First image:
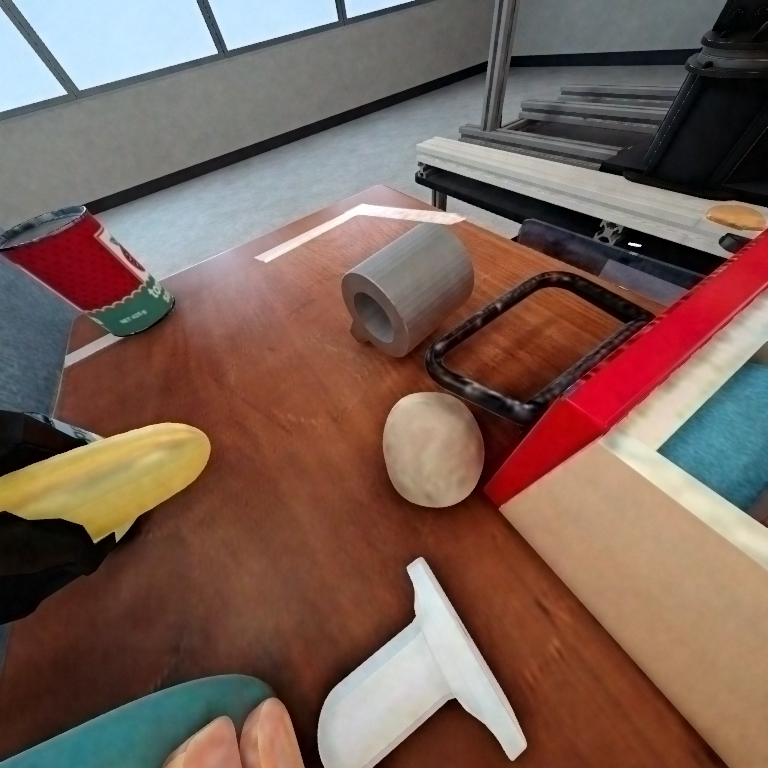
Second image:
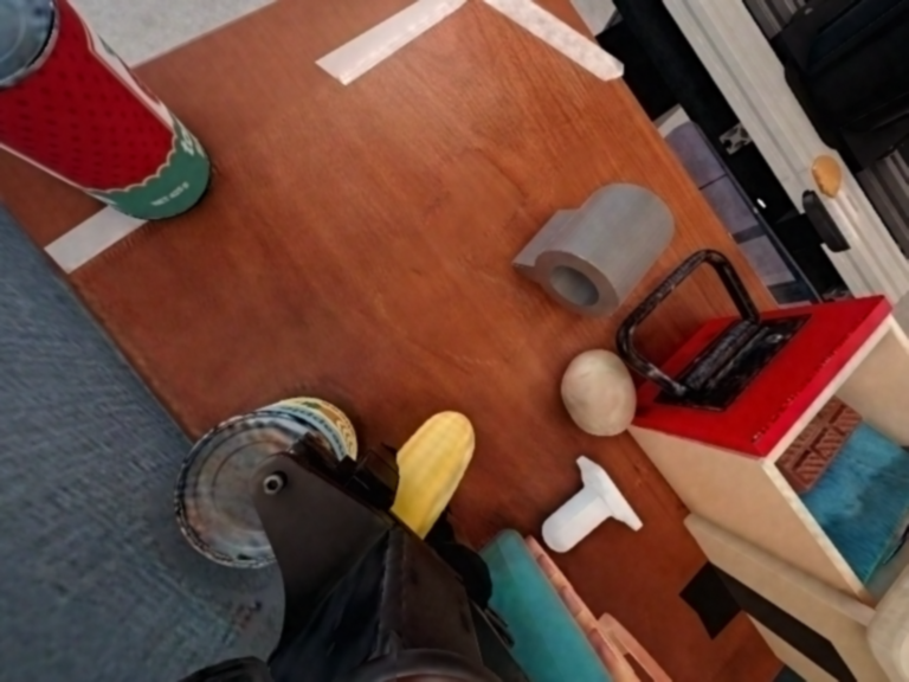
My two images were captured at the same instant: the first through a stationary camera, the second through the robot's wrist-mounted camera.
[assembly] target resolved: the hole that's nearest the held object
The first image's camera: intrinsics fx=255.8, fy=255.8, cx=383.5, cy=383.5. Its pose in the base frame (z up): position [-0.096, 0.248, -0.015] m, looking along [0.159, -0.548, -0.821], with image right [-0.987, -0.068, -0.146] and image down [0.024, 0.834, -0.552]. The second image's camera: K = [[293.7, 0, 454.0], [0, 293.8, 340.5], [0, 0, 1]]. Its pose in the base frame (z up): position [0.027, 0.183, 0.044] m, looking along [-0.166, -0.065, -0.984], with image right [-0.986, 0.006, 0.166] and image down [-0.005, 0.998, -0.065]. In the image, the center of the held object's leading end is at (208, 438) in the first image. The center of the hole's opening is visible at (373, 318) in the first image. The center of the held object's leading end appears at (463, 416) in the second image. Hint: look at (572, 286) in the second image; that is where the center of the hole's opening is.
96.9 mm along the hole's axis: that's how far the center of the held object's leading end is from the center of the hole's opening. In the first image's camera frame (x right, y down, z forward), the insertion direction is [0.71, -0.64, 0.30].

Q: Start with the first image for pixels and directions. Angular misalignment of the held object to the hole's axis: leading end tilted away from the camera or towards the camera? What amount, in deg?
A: away, 14.5°

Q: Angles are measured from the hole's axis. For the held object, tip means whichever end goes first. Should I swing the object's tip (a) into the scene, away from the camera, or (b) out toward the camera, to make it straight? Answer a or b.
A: b

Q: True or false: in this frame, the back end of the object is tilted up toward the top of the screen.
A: True

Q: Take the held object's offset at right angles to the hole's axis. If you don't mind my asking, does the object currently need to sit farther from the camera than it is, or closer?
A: farther

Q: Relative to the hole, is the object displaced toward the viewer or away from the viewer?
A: Toward the viewer
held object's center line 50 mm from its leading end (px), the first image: (33, 516)
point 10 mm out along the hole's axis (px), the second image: (562, 299)
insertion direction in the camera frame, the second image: [0.66, -0.74, 0.16]
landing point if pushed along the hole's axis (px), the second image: (574, 284)
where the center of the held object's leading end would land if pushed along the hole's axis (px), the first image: (371, 314)
